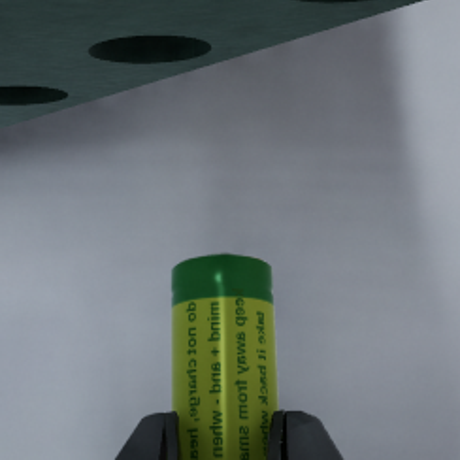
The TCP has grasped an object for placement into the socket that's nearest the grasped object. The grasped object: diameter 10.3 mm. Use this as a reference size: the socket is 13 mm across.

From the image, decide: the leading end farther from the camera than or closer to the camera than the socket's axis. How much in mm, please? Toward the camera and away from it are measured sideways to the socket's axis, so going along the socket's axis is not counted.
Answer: 0 mm
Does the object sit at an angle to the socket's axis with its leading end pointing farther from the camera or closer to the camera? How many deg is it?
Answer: Farther, 13.7 deg
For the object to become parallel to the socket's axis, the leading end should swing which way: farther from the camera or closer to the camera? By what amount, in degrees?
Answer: Closer, 13.7 deg
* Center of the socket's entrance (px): (150, 50)
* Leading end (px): (221, 256)
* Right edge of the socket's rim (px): (211, 47)
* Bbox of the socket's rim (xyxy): [87, 35, 211, 63]
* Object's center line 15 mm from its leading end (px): (225, 410)
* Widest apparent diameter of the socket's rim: 124 px
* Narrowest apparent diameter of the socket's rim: 28 px
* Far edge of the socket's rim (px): (152, 63)
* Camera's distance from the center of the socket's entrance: 10.9 cm
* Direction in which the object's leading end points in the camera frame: [-0.03, -0.91, 0.42]
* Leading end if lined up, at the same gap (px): (157, 259)
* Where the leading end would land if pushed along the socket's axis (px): (211, 47)
